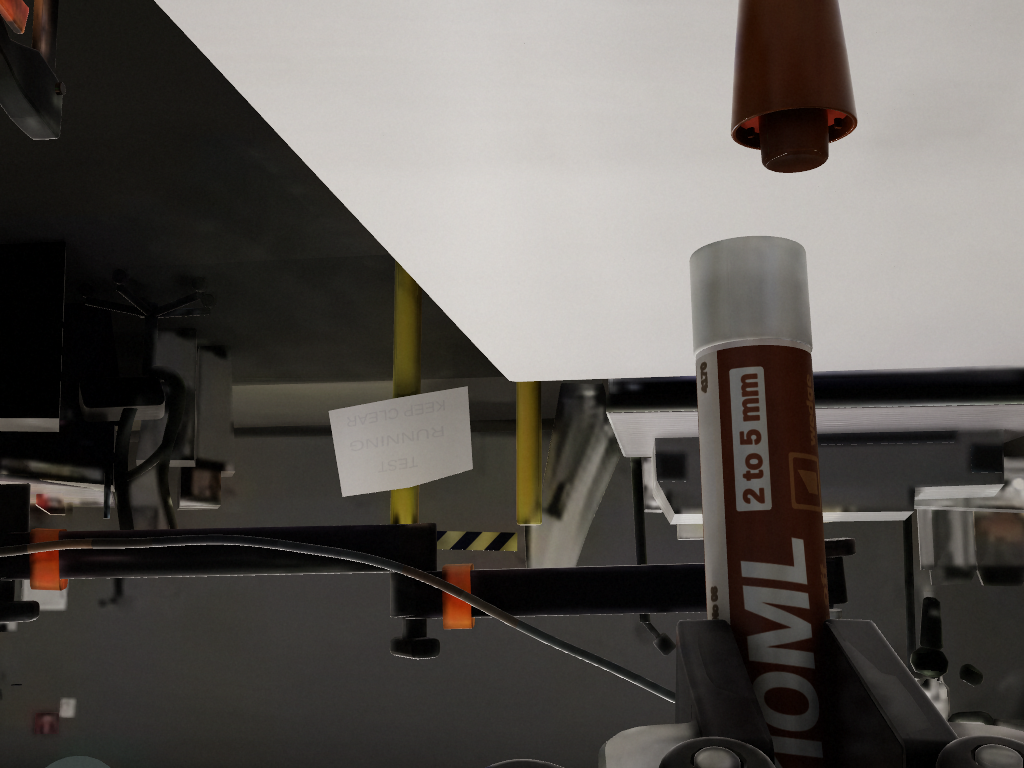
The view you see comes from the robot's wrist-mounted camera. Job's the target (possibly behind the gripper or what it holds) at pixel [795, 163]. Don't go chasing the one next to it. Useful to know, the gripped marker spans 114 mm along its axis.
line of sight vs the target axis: 71 deg
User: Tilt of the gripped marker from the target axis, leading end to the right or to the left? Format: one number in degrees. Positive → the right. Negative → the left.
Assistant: -1
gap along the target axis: 13.1 mm
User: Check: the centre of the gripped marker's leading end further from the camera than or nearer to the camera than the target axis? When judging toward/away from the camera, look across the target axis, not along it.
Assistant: further
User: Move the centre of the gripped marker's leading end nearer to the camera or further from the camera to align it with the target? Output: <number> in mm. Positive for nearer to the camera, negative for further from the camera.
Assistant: +3.1
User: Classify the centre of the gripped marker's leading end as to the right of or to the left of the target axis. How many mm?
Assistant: 7.9 mm left
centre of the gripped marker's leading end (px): (747,255)
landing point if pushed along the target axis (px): (743,174)
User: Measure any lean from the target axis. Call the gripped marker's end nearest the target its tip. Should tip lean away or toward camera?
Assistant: toward
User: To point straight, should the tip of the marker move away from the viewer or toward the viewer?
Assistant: toward
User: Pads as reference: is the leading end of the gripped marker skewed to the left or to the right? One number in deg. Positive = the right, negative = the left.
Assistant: 0
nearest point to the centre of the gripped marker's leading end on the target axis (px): (799,246)
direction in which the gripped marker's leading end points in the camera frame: [-0.01, -0.97, 0.24]
